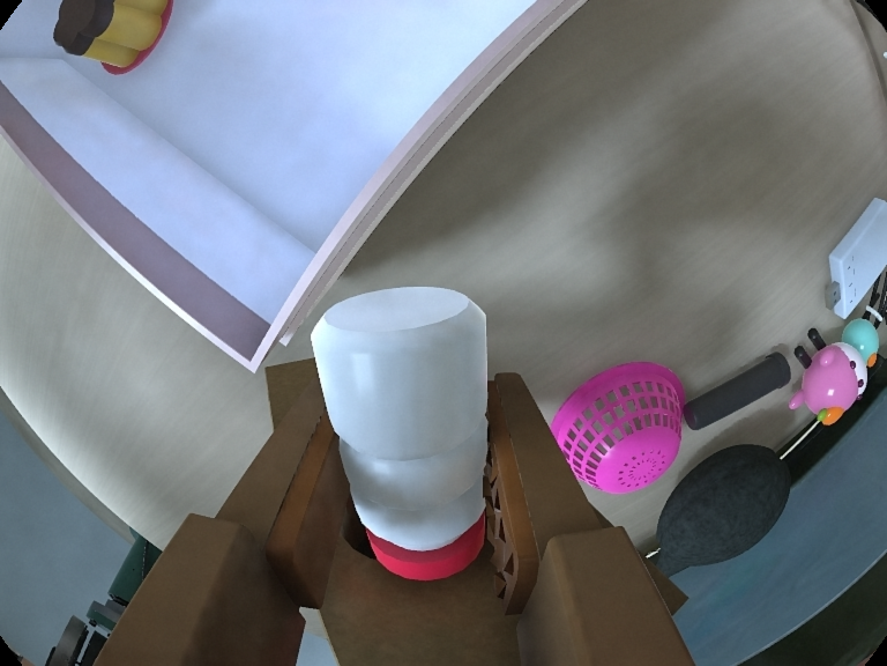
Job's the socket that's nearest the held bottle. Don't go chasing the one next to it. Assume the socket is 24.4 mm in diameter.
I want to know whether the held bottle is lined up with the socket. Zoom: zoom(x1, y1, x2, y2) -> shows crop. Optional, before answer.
zoom(190, 196, 660, 666)
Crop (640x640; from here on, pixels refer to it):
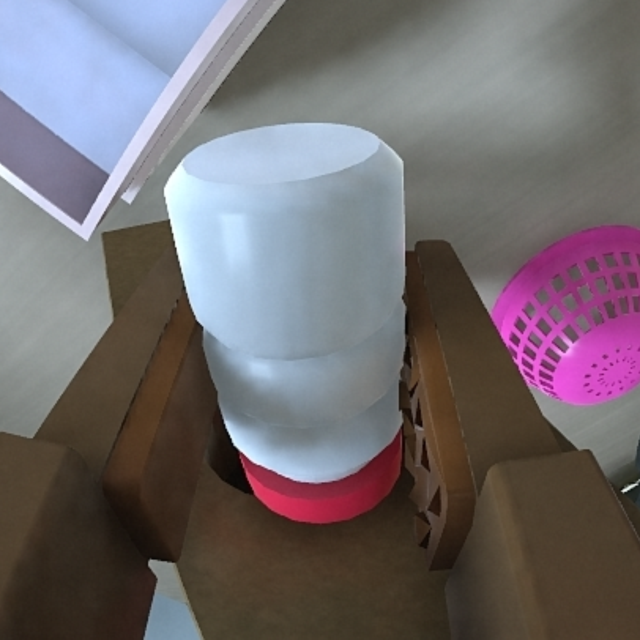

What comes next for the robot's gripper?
Tilt the held bottle's back end 6 degrees right and 6 degrees towards the camera, pivoting on its leading end. Shift the held bottle 6.2 mm left and 9.0 mm away from the camera. Then slide it straight in.

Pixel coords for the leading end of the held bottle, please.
[323, 463]

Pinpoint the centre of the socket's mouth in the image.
[279, 430]

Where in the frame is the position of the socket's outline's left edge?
[199, 429]

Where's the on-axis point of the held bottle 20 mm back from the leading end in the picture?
[307, 355]

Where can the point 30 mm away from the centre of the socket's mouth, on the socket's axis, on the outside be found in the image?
[268, 276]

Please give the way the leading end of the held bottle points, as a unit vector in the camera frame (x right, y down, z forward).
[0.07, 0.93, 0.36]

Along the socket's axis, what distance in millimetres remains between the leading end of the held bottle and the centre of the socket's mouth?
4.2 mm

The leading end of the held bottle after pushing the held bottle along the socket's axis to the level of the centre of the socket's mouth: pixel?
[323, 478]
